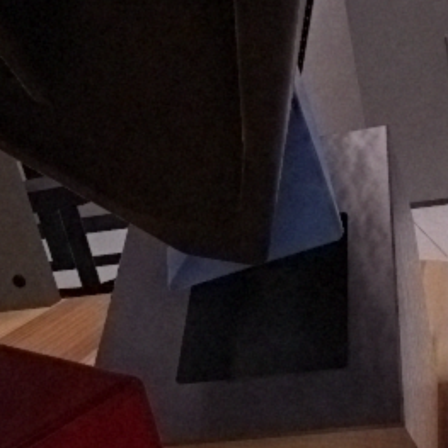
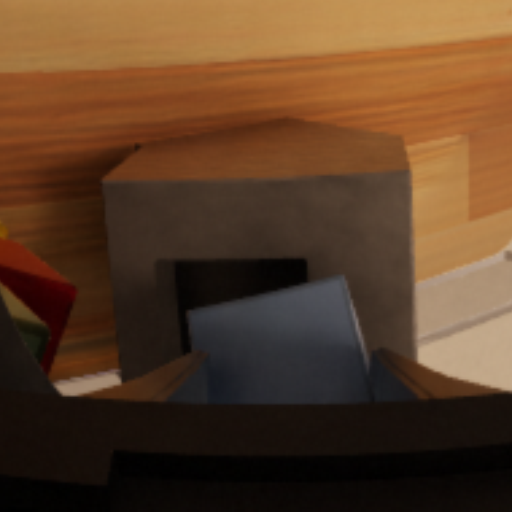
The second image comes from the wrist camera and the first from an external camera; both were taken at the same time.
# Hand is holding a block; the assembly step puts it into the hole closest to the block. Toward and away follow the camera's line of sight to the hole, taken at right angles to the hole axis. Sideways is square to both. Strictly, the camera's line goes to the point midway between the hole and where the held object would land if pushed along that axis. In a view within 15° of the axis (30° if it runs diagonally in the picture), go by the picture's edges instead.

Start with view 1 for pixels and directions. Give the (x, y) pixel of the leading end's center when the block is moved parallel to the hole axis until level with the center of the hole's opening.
(276, 239)
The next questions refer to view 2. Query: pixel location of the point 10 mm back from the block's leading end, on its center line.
(283, 381)
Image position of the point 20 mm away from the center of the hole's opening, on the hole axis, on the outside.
(218, 368)
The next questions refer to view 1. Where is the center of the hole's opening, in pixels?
(266, 293)
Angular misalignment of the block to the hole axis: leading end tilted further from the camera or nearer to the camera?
nearer
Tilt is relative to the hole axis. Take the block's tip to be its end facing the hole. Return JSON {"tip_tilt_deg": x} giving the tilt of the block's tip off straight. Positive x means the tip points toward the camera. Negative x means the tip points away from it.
{"tip_tilt_deg": 2}
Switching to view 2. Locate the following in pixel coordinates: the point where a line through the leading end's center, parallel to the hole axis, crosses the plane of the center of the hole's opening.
(290, 330)
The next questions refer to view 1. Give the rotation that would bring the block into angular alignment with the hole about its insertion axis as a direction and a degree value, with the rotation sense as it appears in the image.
clockwise 12 deg
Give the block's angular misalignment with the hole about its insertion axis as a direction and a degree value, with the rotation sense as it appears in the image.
anticlockwise 12 deg
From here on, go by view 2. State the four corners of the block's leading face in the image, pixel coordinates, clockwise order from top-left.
(186, 309), (343, 272), (381, 399), (230, 433)
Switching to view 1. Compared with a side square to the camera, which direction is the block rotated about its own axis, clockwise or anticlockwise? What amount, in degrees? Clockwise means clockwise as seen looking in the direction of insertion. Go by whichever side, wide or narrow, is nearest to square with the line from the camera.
clockwise, 16 degrees
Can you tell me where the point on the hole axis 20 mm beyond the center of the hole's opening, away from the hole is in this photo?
(218, 232)
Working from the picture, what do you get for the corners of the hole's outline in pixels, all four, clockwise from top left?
(200, 232), (347, 211), (348, 367), (174, 385)
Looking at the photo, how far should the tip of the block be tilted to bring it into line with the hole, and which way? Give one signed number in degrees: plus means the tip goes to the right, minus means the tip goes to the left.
2°
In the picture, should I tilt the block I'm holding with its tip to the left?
No
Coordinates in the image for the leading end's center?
(249, 197)
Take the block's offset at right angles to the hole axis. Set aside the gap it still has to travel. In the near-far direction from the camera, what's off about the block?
It's too far from the camera.
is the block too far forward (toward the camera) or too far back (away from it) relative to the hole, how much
too far back, 8.8 mm
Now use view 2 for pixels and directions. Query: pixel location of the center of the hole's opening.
(234, 326)
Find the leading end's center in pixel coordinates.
(285, 357)
